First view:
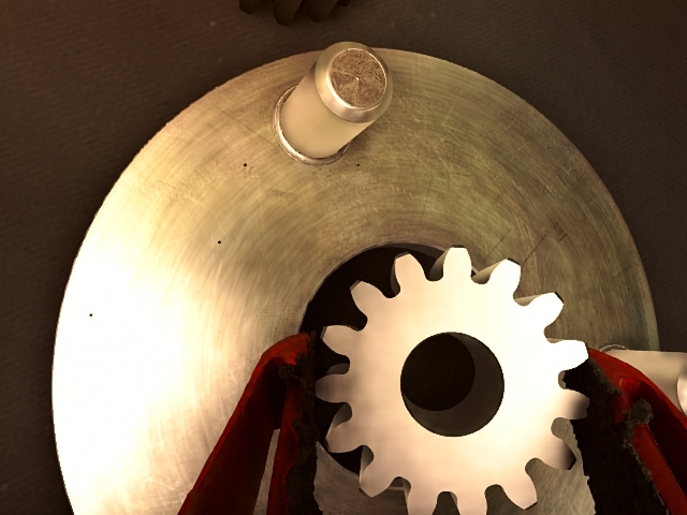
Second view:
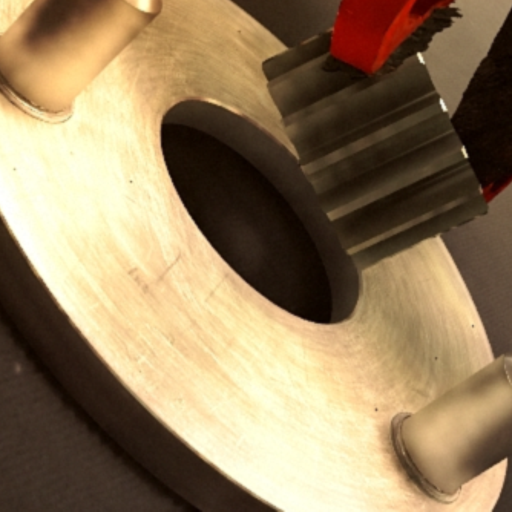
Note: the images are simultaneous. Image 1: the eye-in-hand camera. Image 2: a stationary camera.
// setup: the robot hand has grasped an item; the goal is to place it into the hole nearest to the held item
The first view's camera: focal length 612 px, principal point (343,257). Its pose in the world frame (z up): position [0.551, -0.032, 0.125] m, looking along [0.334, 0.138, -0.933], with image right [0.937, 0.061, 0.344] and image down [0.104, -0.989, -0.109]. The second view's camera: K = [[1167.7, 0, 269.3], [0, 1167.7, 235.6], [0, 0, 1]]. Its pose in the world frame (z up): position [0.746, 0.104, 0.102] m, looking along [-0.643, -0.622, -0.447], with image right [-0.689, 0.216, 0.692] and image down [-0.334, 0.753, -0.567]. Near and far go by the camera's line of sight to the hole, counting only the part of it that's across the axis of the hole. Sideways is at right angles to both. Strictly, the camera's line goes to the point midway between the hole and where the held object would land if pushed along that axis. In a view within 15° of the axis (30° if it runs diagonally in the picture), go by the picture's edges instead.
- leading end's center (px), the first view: (435,370)
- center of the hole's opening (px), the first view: (412,362)
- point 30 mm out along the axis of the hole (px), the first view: (494,371)
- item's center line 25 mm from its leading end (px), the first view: (452,383)
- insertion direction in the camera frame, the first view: [-0.34, 0.11, 0.93]
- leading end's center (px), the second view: (312,166)
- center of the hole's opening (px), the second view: (266,206)
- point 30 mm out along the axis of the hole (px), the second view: (385,106)
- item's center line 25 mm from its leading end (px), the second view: (438,106)
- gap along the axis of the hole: 11.6 mm
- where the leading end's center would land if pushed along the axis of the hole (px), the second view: (268,203)
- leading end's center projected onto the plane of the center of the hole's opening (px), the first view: (408,367)
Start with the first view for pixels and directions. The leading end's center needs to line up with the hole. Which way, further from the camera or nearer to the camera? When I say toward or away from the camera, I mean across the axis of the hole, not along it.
further
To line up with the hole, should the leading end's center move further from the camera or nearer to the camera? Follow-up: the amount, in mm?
further, 0.7 mm
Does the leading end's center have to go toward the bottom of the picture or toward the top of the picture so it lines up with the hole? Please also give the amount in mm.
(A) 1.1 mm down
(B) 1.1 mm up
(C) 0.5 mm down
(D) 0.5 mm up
B
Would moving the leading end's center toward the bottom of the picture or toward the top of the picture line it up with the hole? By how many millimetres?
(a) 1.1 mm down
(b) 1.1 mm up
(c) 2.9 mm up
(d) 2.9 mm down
b
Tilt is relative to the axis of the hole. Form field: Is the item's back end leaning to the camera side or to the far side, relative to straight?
The back end leans 23° to the camera side.
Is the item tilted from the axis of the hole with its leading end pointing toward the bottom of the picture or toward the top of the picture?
up
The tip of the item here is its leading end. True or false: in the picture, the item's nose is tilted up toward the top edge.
True
